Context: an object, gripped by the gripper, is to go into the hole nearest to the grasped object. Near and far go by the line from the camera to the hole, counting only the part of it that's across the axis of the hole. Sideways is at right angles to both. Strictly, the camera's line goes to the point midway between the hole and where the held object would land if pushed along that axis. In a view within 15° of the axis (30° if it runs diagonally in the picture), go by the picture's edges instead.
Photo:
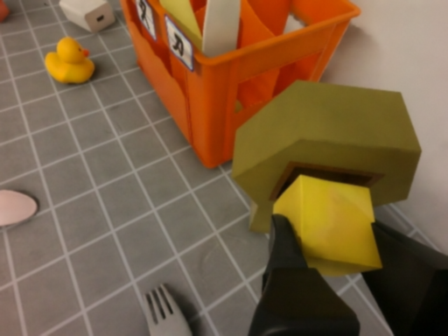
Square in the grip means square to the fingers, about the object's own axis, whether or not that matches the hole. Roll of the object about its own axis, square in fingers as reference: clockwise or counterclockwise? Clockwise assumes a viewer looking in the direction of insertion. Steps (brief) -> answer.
Across its leading end, its midline runs from (284, 189) to (347, 201)
Square in the fingers, that would run from (282, 192) to (350, 199)
So it's rolled about 9° clockwise
Answer: clockwise
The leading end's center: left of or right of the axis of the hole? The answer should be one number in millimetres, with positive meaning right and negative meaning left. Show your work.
Leading end at (316, 195), hole at (319, 189)
Gap along the axis ≈ 7.6 mm
Pushed straight in, it lands at (315, 182)
Its miss has a component of 3.1 px left
Scale that way ≈ 1.98 px/mm
Offset = 3.1 / 1.98 = 1.6 mm
Answer: -1.6
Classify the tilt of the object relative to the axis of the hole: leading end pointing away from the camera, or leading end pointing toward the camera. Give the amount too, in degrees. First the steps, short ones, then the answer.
If it were straight, the object would be seen about 66° from end-on
It's seen about 65° from end-on
Its back end leans 66 - 65 = 1° toward the camera, so its leading end points away from the camera
Answer: 1° away
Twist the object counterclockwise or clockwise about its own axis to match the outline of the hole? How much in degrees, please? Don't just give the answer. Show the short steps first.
Across its leading end, its midline runs from (284, 189) to (347, 201)
Matched to the hole, that would run from (283, 191) to (350, 199)
So it's rolled about 7° clockwise
Answer: 7° counterclockwise
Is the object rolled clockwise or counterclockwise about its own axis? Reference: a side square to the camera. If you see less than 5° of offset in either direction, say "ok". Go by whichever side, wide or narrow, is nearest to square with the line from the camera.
clockwise
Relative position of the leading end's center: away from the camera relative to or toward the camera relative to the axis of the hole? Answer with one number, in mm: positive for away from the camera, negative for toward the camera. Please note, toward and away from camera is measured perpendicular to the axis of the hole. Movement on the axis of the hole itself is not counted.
-8.4
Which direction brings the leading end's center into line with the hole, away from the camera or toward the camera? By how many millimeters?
8.4 mm away
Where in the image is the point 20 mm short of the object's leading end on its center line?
(320, 234)
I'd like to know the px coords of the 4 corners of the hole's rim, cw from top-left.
(294, 166), (376, 176), (337, 206), (274, 198)
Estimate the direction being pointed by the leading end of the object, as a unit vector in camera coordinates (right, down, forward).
[0.11, -0.86, 0.51]
